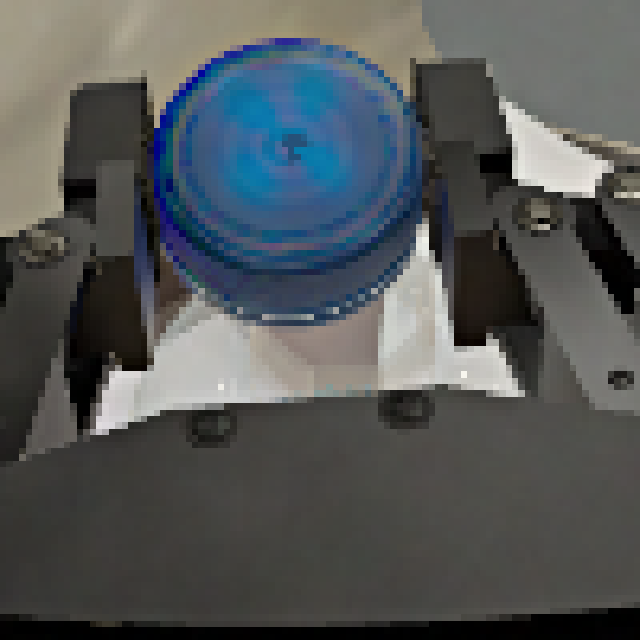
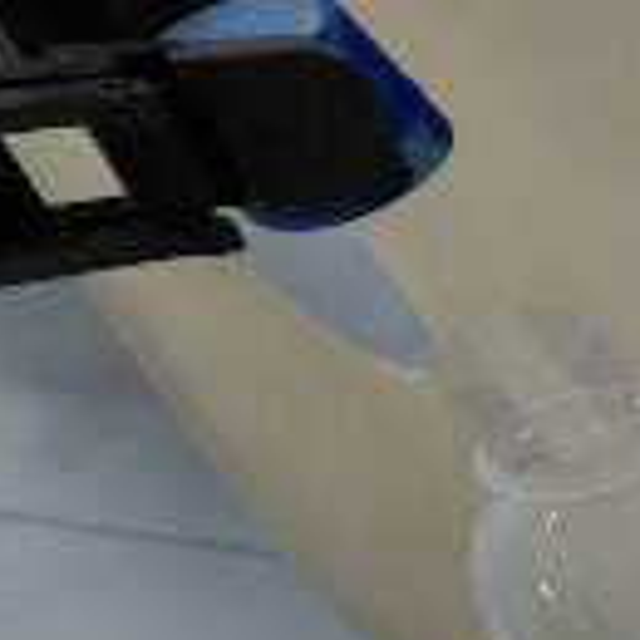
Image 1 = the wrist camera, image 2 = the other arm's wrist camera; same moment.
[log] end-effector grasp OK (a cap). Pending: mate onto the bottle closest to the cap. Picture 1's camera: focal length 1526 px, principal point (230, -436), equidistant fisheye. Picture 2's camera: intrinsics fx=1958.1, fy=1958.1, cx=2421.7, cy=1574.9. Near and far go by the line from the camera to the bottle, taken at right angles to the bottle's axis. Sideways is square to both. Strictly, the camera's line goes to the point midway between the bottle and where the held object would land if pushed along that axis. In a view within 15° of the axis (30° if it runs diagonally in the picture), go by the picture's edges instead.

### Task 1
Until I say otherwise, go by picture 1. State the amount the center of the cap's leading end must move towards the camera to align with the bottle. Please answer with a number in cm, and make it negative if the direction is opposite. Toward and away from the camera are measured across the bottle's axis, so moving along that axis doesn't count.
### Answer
-0.20
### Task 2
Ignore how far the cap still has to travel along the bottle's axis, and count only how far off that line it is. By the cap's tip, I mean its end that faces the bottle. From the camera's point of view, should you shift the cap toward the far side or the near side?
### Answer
The far side
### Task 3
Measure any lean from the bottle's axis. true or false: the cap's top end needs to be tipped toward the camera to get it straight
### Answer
false
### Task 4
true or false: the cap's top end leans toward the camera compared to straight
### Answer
true
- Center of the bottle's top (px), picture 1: (342, 294)
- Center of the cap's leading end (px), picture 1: (290, 213)
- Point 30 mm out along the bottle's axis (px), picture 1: (344, 166)
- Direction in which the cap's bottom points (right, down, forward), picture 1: [0.05, 0.77, 0.63]
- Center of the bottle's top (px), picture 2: (506, 343)
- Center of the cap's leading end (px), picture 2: (351, 171)
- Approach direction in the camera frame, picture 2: [-0.01, 0.51, 0.86]
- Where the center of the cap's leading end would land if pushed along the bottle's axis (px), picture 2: (480, 331)
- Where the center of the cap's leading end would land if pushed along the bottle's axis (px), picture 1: (292, 307)
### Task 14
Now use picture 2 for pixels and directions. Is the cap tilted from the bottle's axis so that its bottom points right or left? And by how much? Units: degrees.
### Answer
7° right
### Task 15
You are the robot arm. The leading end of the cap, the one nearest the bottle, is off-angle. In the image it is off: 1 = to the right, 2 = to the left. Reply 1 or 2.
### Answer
1
